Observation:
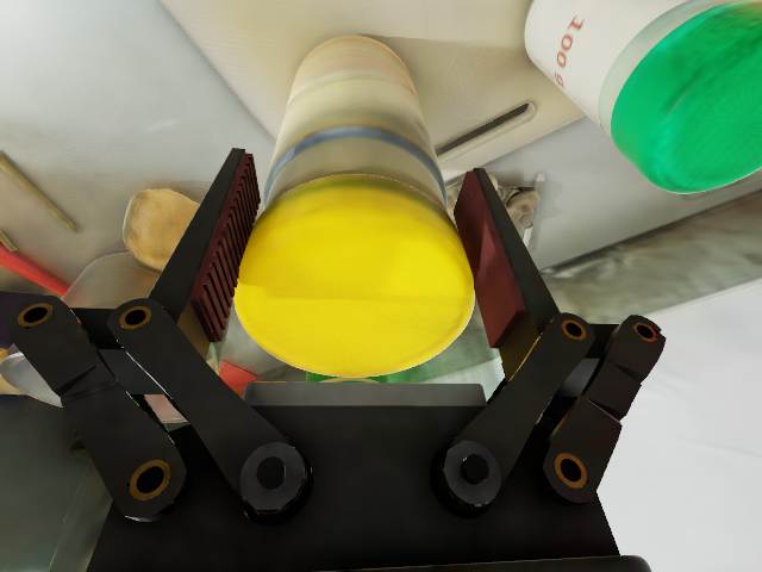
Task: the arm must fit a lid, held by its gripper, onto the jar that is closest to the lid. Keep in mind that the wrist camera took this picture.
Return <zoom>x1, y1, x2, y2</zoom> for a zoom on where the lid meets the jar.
<zoom>140, 80, 460, 400</zoom>
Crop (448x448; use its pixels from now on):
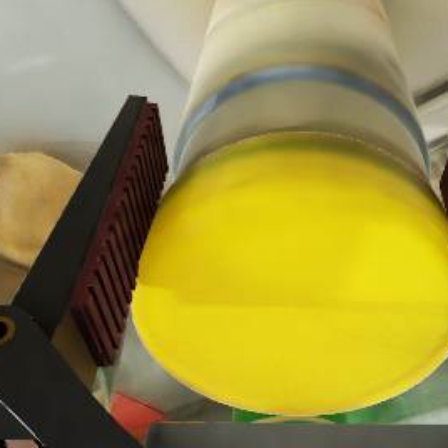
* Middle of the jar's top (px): (305, 244)
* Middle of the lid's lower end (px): (304, 266)
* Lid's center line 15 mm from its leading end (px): (304, 301)
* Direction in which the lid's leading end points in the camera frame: [-0.05, -0.71, 0.70]
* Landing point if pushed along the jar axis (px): (303, 246)
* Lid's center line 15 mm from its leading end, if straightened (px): (304, 303)
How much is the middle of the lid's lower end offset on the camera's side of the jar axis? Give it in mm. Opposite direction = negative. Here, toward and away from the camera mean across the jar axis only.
-1.2
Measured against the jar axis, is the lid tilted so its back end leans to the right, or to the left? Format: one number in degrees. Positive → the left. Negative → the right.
0.7
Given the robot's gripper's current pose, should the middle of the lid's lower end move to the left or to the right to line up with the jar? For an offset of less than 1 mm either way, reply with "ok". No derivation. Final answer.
ok
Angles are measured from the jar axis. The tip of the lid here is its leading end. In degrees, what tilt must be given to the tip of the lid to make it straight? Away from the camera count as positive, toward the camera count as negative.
-2.9°
